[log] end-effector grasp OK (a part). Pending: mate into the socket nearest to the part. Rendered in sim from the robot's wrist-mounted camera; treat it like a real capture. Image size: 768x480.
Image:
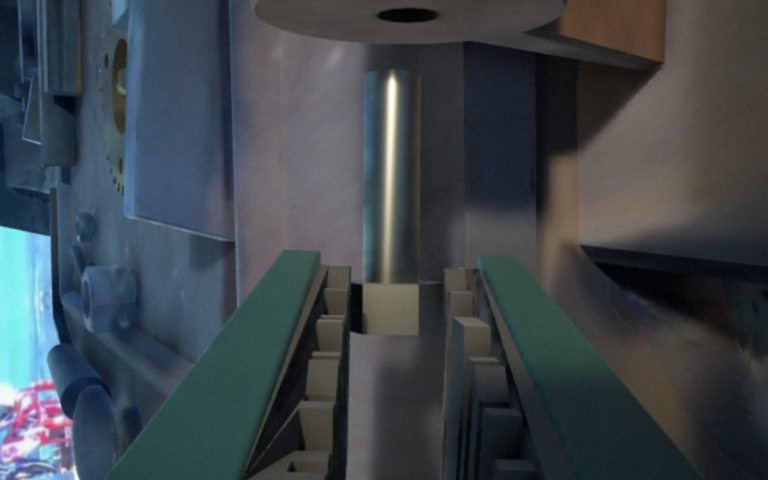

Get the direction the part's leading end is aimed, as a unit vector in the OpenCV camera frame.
[0.01, -1.00, 0.00]
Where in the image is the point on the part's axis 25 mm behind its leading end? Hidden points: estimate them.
(390, 310)
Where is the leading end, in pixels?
(392, 75)
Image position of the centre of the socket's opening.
(408, 15)
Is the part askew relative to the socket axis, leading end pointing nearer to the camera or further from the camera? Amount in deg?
Further, 5°
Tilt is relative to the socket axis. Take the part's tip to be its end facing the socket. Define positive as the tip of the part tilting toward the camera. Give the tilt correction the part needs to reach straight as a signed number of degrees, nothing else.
5
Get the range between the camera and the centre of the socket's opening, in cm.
7.8 cm
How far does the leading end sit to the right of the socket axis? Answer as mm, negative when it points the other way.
-1.6
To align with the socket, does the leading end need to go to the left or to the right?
Right
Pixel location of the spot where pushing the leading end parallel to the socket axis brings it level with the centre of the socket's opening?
(392, 20)
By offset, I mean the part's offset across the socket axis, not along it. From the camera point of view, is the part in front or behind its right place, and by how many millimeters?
Behind, 2.2 mm
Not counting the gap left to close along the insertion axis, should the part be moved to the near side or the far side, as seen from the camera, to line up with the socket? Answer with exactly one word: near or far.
near
